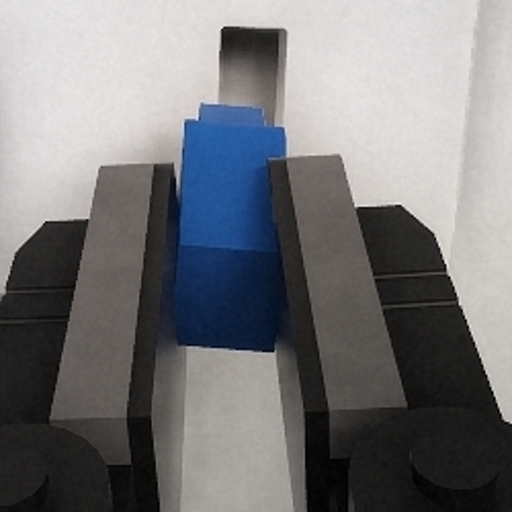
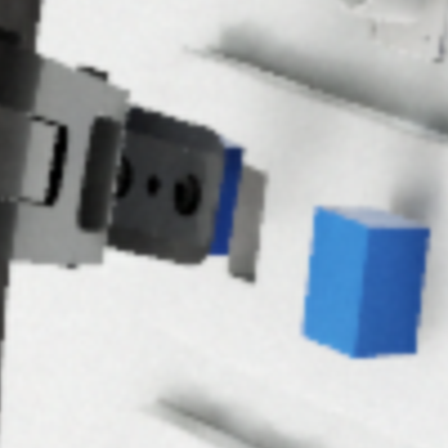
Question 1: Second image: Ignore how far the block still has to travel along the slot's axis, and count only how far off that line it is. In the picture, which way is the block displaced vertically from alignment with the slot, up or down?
Up
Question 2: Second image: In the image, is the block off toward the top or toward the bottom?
Top
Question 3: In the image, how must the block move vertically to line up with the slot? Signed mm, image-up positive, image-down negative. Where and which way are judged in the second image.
-4.5 mm
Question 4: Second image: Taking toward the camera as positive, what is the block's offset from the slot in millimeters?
4.4 mm
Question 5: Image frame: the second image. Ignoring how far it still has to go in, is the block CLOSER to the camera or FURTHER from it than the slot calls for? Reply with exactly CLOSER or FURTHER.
CLOSER
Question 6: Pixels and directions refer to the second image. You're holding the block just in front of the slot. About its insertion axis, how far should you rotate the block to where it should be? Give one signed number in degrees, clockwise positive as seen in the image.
-4°
